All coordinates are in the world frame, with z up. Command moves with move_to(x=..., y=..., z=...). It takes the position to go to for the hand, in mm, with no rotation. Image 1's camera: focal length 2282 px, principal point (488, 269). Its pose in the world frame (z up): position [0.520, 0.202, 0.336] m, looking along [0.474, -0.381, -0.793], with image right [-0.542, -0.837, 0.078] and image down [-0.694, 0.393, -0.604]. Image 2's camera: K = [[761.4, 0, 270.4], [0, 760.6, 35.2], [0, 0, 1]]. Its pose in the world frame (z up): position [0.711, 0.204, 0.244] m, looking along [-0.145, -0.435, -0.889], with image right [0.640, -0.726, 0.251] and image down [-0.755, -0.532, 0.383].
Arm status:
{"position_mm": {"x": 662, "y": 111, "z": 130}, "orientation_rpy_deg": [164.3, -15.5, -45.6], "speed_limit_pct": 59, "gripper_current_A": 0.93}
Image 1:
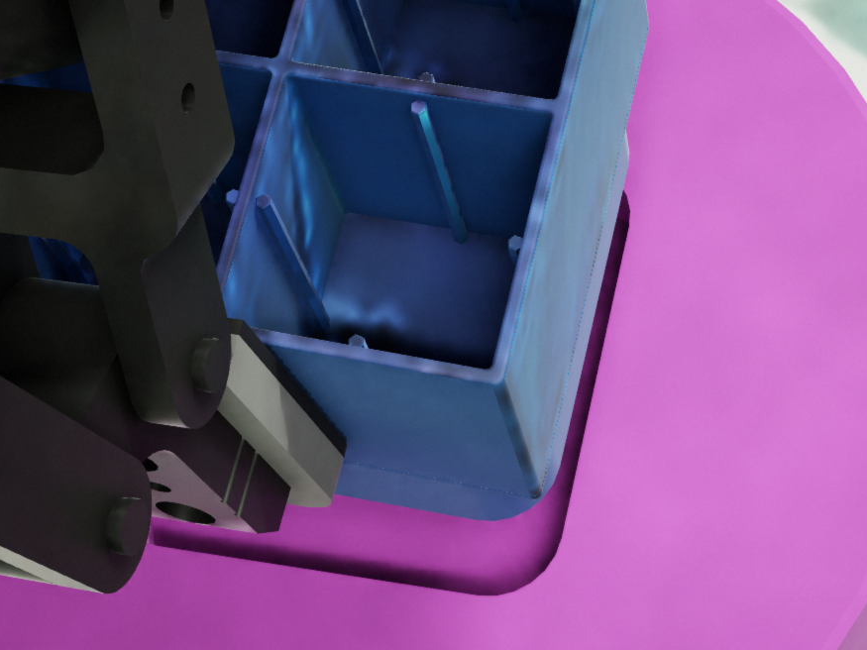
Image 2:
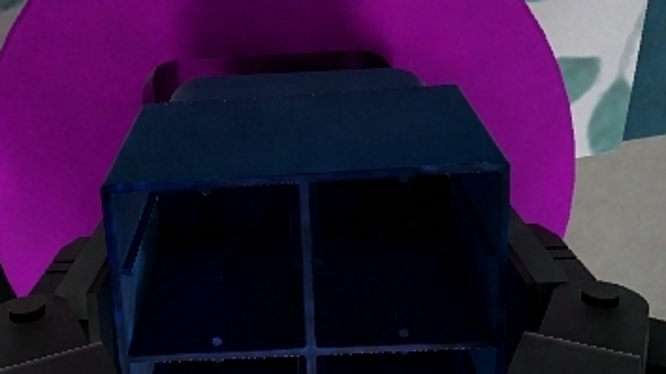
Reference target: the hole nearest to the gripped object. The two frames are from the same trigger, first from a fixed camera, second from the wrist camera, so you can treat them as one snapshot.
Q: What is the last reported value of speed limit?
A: 59%

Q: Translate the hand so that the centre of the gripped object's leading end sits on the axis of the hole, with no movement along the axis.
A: move_to(x=658, y=116, z=128)

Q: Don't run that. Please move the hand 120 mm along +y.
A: move_to(x=662, y=231, z=130)
